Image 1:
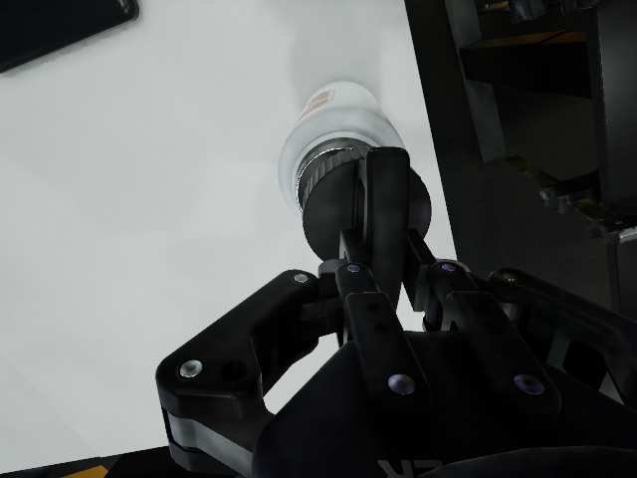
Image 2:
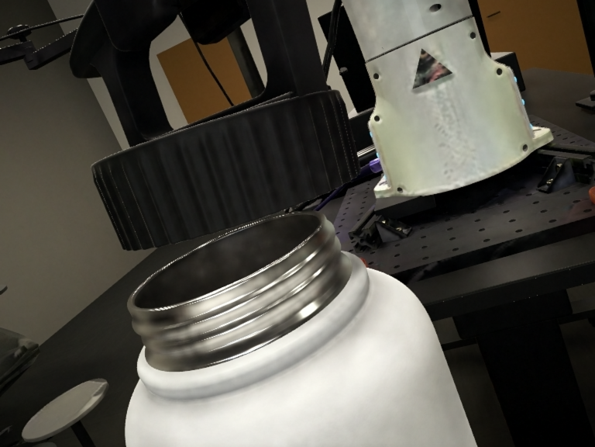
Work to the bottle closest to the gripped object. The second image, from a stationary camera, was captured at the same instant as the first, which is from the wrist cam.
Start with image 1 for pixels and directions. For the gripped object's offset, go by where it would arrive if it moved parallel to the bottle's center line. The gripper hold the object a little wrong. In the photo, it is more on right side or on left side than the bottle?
Right side

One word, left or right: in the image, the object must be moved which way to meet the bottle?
left

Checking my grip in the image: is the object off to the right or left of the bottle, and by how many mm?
Right, 10.5 mm

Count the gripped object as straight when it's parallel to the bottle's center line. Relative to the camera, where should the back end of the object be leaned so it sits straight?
Toward the camera

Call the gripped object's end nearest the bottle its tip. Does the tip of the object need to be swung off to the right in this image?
Yes.

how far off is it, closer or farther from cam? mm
farther, 3.4 mm
